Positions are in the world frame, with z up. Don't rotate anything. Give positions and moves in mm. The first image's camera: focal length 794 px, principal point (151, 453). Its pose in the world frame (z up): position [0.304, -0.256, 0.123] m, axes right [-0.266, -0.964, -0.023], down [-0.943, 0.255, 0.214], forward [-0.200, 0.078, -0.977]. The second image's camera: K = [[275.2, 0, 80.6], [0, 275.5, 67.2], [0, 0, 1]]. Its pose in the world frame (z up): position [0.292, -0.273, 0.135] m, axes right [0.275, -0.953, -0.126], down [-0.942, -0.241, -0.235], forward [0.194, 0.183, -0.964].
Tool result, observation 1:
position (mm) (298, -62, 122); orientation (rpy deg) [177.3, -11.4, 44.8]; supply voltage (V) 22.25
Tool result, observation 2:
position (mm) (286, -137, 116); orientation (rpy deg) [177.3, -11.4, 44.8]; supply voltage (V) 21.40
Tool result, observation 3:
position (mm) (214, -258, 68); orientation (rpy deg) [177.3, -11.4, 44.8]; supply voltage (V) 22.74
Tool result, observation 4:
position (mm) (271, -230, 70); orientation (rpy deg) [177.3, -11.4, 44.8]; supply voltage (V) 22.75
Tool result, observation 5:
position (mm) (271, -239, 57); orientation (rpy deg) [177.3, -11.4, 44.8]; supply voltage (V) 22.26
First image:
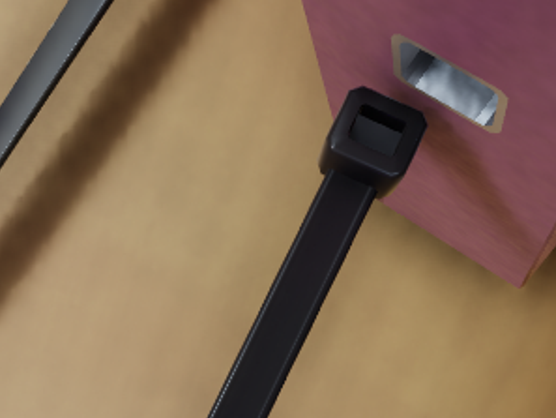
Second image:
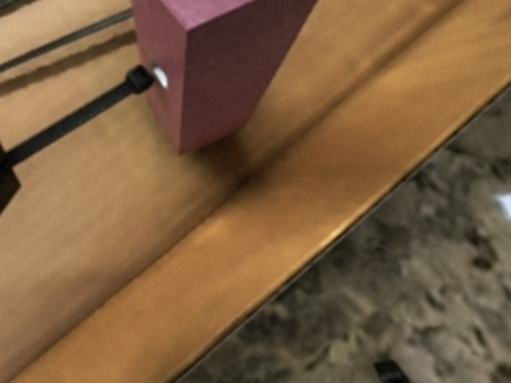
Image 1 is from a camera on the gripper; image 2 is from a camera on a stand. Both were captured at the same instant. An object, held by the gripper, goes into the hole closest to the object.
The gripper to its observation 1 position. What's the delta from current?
(27, 177, 65)
